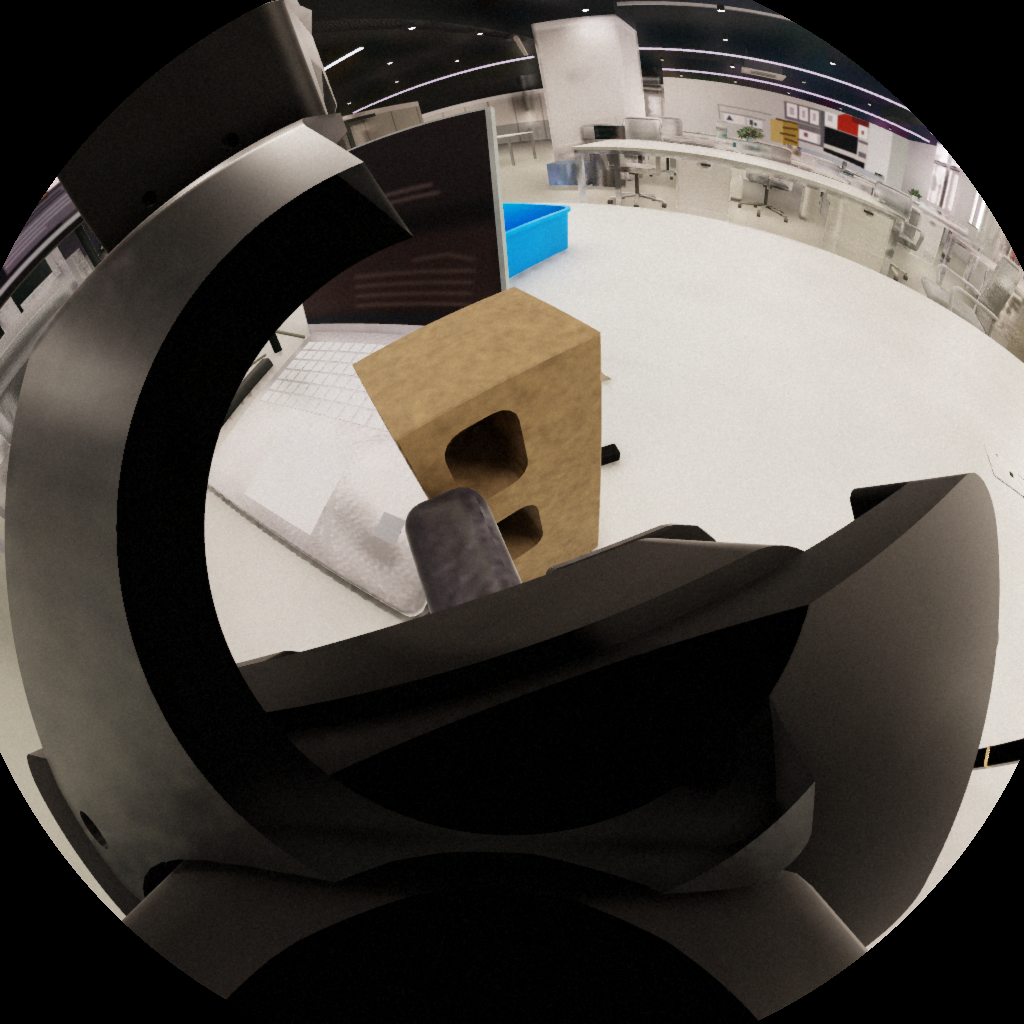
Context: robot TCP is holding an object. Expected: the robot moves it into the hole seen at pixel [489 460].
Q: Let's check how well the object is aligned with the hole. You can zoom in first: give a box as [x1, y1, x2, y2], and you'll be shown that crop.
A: [250, 310, 560, 620]
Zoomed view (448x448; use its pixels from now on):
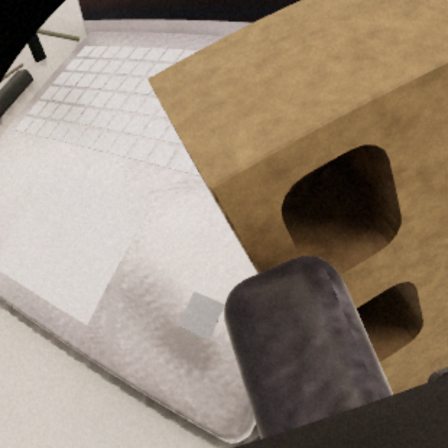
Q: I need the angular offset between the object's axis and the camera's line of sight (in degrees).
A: 60
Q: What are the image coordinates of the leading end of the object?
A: (286, 291)
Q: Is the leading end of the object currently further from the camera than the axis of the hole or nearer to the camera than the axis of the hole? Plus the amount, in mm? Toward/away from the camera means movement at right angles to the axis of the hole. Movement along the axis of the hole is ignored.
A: 3.7 mm further
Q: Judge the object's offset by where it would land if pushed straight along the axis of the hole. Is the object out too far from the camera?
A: Yes
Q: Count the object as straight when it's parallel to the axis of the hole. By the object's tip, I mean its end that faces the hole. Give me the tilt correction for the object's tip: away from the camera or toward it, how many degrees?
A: Away from the camera, 6°
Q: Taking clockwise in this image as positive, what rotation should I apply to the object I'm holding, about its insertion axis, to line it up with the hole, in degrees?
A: +2°
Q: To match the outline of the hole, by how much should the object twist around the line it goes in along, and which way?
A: Clockwise, 2°.
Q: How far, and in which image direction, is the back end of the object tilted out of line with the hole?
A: 12° to the left
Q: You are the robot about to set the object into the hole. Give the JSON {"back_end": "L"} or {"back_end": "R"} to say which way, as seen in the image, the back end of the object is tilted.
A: {"back_end": "L"}
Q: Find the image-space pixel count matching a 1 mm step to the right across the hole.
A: 3.9
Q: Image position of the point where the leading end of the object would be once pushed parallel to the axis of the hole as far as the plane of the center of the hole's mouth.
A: (278, 279)
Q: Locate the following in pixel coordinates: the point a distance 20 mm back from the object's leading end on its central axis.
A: (310, 359)
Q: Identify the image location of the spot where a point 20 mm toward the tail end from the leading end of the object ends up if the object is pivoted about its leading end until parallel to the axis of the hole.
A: (322, 347)
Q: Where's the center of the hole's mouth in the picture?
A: (346, 217)
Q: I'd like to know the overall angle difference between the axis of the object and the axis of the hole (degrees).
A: 14
